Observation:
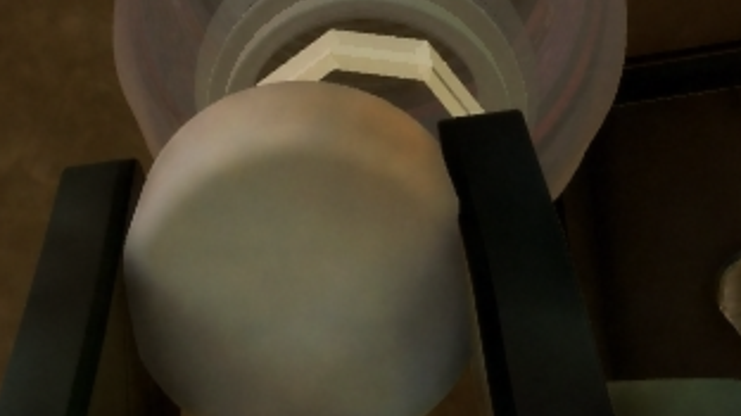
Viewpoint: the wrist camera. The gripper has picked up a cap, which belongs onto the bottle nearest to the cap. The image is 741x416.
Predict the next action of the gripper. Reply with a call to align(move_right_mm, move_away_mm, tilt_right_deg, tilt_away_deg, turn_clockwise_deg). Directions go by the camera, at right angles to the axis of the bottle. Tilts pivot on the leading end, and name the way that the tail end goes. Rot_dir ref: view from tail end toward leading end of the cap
align(5.0, -3.0, -1, 2, 0)
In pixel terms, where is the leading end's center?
(303,239)
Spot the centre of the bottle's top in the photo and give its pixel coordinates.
(364,173)
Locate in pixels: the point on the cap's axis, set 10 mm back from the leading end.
(300,298)
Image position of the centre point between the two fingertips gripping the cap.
(307,230)
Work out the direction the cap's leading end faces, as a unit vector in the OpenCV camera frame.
[0.10, -0.24, 0.96]
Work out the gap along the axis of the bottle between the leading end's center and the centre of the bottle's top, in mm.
7.3
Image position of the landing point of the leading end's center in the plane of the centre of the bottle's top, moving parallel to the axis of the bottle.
(306,201)
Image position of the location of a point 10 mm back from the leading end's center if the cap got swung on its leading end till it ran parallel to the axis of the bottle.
(297,301)
